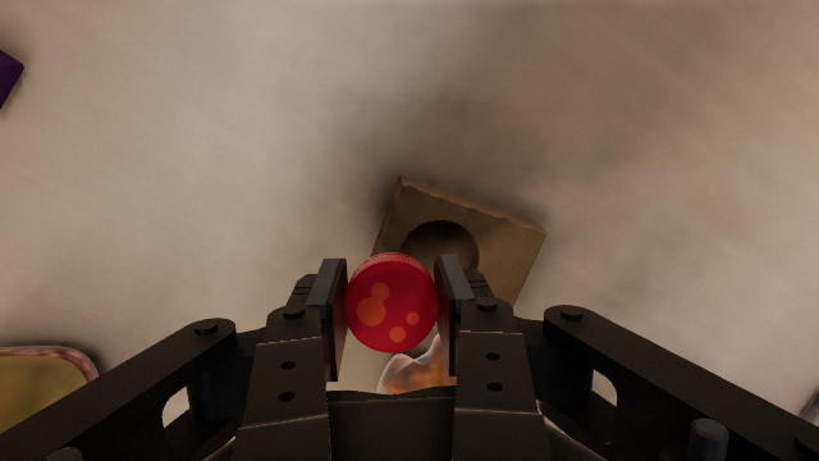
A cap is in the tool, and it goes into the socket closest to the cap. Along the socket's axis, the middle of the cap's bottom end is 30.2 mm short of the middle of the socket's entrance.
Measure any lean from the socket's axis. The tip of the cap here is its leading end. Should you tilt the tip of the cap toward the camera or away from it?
toward
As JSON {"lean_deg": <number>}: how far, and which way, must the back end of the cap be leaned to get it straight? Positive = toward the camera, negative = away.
{"lean_deg": -12}
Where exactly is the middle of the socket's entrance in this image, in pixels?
(438, 259)
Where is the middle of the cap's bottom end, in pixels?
(391, 295)
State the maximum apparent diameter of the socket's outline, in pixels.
82 px
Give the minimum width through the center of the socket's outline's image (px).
76 px
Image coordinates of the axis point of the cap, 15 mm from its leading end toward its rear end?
(392, 307)
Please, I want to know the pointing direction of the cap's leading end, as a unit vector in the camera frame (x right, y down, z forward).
[-0.05, -0.11, 0.99]
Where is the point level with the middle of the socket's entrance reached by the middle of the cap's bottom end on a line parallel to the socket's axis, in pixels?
(387, 261)
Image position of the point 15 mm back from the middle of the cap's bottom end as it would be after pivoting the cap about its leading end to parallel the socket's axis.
(393, 317)
